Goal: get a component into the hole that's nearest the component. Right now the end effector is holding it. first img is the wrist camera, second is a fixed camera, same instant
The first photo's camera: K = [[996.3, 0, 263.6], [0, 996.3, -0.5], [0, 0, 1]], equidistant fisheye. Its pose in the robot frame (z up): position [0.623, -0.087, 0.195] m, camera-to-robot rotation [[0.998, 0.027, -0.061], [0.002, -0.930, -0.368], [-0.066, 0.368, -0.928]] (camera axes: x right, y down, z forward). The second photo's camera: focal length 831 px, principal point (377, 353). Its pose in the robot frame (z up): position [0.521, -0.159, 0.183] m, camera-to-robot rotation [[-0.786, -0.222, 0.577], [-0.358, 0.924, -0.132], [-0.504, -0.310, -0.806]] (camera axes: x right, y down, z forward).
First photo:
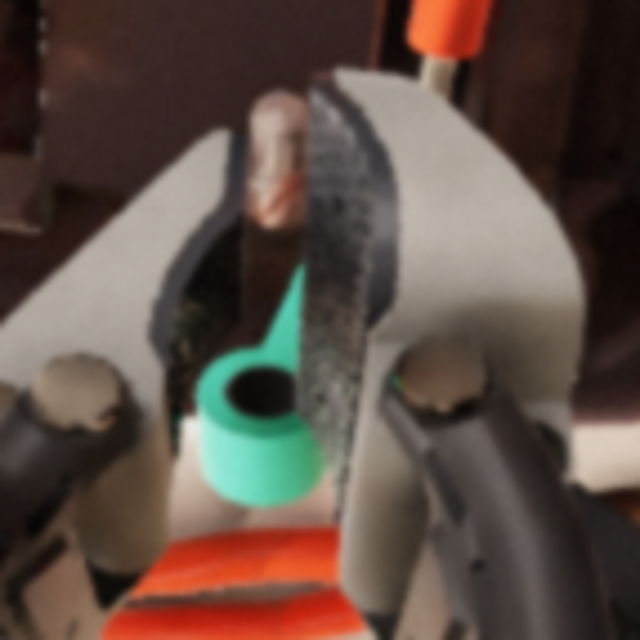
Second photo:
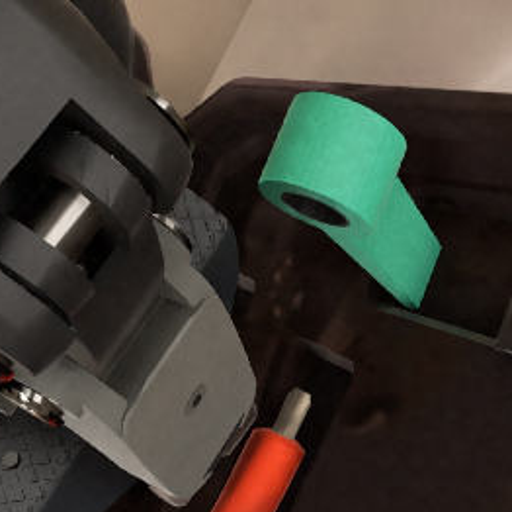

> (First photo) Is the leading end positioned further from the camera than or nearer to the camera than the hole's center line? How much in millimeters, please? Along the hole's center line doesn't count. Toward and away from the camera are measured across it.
1.6 mm further

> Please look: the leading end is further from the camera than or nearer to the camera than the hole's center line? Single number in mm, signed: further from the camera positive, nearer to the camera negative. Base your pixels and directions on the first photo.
1.6

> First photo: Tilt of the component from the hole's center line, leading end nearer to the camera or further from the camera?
Further

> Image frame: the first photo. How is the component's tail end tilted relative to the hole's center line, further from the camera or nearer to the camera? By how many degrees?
20° nearer

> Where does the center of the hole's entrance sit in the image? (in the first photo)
(264, 391)

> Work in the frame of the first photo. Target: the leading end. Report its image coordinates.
(279, 207)

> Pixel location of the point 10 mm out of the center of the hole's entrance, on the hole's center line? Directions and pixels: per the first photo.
(264, 343)

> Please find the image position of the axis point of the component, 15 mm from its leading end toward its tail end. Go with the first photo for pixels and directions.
(280, 137)

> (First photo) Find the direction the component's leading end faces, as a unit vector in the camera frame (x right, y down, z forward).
[0.00, 0.75, 0.66]

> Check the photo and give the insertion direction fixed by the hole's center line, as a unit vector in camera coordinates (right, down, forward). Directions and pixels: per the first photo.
[0.00, 0.93, 0.37]

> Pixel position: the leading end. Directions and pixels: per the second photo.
(238, 395)

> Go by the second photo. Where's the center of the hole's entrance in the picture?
(315, 210)

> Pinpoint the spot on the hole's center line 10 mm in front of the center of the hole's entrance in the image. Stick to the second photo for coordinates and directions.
(293, 264)

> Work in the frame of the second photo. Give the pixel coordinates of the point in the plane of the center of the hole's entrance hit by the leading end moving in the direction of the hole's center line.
(312, 213)

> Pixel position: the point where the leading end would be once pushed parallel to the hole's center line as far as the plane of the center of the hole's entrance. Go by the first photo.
(277, 384)

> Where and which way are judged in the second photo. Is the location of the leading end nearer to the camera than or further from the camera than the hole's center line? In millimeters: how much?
2.6 mm further

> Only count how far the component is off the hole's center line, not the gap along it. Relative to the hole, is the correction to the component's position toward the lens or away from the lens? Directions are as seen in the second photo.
Toward the lens
